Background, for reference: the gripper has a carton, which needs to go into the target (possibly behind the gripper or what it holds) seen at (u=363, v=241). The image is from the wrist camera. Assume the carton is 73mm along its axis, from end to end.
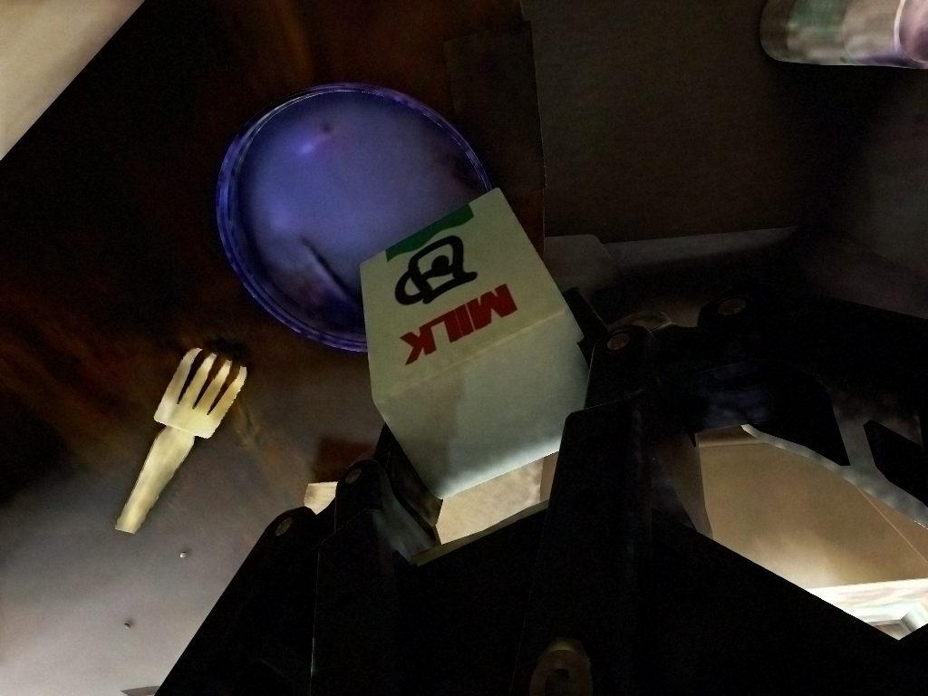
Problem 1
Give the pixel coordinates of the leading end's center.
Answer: (462, 276)
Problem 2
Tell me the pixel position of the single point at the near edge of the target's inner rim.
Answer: (364, 88)
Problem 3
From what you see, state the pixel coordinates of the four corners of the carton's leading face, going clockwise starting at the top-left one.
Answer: (358, 263), (501, 181), (551, 288), (434, 346)
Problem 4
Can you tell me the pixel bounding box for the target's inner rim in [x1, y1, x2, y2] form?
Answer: [220, 93, 495, 349]
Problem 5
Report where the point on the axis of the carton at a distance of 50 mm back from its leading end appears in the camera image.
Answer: (498, 389)
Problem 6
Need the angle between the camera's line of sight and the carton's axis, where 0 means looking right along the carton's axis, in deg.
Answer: 40 deg
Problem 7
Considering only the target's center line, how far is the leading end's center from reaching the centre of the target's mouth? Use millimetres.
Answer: 7 mm
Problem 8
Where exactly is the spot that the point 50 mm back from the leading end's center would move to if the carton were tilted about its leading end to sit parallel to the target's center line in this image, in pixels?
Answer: (474, 361)
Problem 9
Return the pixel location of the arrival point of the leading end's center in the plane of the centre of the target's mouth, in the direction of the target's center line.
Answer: (461, 267)
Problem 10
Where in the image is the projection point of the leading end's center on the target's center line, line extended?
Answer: (360, 249)
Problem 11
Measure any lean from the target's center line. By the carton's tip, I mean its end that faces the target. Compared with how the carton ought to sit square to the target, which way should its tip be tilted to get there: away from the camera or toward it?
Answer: Away from the camera
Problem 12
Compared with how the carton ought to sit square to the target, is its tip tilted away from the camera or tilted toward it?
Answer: Toward it
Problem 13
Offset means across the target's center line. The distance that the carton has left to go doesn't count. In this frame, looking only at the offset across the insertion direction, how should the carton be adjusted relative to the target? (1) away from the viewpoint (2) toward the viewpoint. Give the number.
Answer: 2
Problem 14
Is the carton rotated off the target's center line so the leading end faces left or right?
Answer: Left
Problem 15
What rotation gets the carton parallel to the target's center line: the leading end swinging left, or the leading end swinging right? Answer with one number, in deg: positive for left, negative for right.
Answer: -10
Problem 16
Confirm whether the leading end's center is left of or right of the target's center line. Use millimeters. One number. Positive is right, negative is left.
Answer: 35
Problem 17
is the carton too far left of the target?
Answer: no
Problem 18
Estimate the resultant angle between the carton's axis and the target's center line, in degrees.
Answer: 15 deg
